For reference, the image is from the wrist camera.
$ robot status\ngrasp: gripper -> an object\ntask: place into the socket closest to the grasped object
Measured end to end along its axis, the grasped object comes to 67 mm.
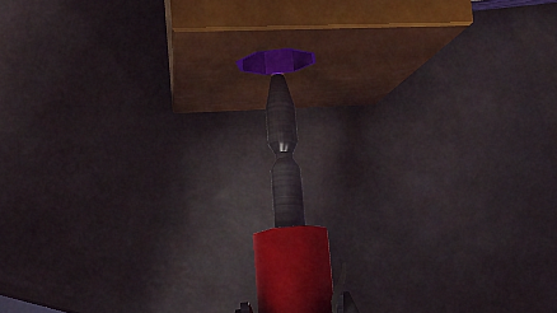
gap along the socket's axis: 5.3 mm
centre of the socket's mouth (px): (276, 62)
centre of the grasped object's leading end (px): (277, 75)
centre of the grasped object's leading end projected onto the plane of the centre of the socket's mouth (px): (275, 50)
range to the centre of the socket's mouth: 14.4 cm
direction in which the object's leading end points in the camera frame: [-0.08, -0.98, 0.20]

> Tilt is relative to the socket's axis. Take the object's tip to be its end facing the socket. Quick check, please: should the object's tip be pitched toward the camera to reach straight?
Yes

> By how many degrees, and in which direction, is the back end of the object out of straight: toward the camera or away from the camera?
7°, toward the camera
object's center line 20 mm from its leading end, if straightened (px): (286, 173)

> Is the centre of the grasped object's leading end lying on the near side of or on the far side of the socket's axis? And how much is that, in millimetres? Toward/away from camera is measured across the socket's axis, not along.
near side, 7.9 mm

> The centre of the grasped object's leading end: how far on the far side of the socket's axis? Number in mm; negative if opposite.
-7.9
